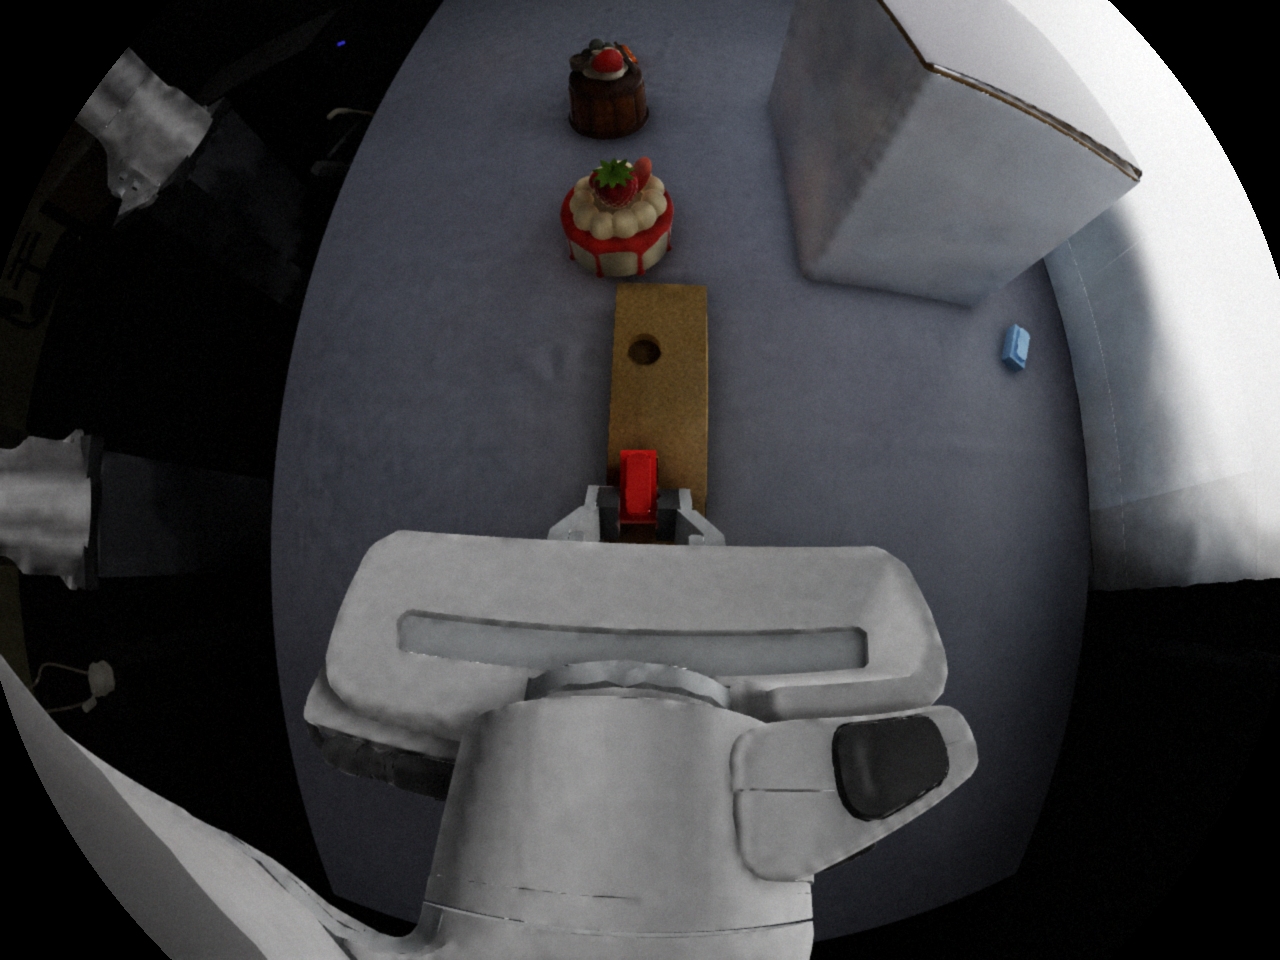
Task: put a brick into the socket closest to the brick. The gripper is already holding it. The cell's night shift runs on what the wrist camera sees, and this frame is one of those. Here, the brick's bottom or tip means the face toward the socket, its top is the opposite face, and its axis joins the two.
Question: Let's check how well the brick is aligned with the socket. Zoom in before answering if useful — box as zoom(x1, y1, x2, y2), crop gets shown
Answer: zoom(560, 410, 700, 550)
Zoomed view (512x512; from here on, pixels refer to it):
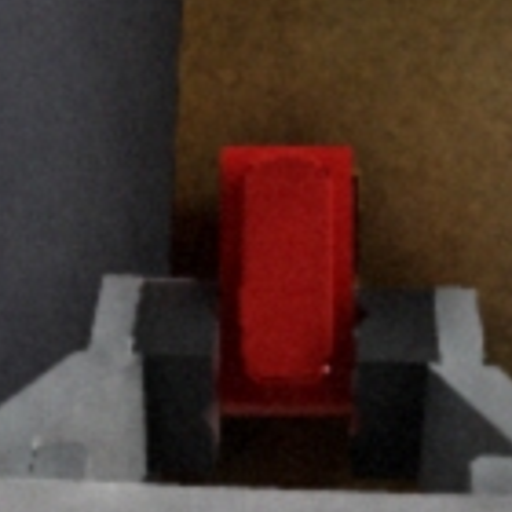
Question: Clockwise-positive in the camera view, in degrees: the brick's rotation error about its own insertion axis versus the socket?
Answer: -2°
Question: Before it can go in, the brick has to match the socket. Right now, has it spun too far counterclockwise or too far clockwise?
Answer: counterclockwise
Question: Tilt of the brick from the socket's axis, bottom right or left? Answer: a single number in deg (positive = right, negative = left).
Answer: 0
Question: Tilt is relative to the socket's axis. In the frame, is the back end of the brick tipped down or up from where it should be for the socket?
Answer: up
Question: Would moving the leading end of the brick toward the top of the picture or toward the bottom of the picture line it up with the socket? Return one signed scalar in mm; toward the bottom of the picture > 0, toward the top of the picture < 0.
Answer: 0
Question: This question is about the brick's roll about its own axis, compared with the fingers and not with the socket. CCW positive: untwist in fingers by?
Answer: -2°
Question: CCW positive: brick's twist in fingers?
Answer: +2°
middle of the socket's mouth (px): (289, 290)
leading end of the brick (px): (287, 288)
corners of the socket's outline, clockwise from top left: (226, 161), (361, 165), (353, 421), (216, 416)
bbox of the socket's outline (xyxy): [216, 161, 361, 421]
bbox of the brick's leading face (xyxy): [222, 166, 352, 415]
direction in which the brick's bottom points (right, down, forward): [0.01, 0.20, 0.98]
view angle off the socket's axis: 5°
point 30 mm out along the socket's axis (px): (285, 267)
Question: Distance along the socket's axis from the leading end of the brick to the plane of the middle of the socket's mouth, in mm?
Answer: Can't tell exactly when looking along the axis: roughly 0 to 22 mm. A look from the side would help.
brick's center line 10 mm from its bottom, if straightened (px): (286, 281)
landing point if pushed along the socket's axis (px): (288, 293)
